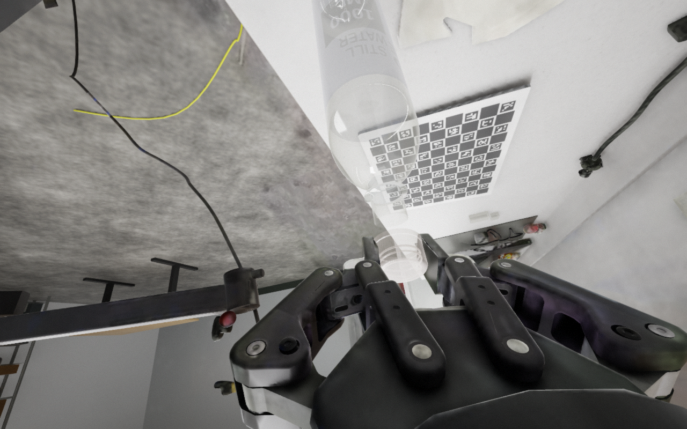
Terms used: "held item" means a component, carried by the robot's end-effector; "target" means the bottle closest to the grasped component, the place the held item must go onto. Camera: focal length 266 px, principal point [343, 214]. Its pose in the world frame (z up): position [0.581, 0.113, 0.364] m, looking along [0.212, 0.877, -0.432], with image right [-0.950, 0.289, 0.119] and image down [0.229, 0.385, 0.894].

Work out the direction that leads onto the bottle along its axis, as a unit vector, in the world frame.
[0.00, 0.00, -1.00]

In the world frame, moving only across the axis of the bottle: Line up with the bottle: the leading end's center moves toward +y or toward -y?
+y

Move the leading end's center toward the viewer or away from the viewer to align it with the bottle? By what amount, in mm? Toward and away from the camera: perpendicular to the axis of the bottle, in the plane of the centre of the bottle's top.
Away, 10.8 mm

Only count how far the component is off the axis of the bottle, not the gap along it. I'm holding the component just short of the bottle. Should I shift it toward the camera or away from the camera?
I should shift it away from the camera.

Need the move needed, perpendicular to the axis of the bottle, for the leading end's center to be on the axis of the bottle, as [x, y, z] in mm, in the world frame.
[0.5, 10.8, 0.0]

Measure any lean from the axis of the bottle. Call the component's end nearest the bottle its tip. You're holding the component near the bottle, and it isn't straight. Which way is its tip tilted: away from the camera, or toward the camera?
away

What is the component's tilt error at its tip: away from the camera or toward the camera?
The tip is off by 16° away from the camera.
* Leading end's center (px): [396, 243]
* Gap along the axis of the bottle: 38.9 mm
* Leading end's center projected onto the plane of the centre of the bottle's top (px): [384, 190]
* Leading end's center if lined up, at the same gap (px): [397, 248]
